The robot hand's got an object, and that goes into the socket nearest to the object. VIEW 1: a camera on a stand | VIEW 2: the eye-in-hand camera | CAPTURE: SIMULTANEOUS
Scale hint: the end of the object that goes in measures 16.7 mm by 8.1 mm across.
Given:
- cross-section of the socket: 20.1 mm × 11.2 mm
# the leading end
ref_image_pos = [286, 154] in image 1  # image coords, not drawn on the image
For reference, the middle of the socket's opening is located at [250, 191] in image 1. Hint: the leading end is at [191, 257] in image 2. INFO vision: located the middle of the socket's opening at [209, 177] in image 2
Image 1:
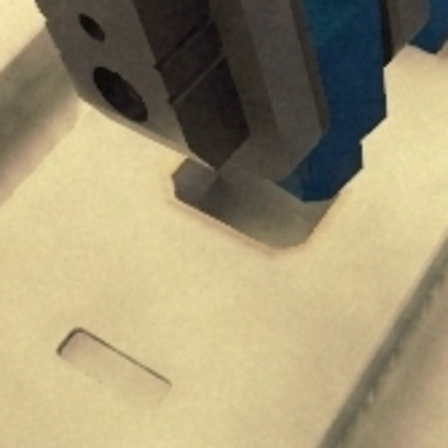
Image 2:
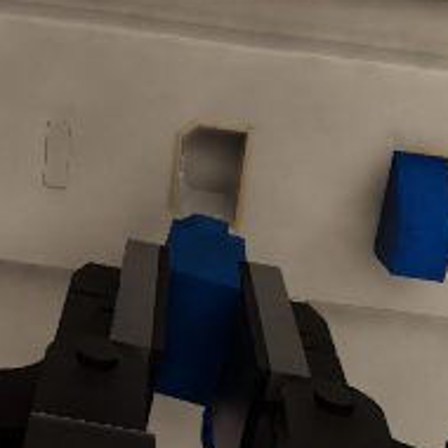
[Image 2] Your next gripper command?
Tilt the object's tail end 2° left and 7° away from the camera, pivoting on its leading end. Turn it 11° counterclockwise, as seen from its tail end. Shift the object 1.9 mm right and 7.1 mm toward the camera. Then slide it straight in.
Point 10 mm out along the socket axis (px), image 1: [245, 146]
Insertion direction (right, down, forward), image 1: [0.02, 0.61, 0.79]
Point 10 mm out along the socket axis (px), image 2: [207, 206]
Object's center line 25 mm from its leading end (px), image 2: [190, 336]
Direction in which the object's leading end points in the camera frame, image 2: [0.05, -0.34, 0.94]
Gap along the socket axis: 15.7 mm
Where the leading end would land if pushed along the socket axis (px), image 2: [196, 209]
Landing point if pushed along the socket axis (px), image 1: [291, 225]
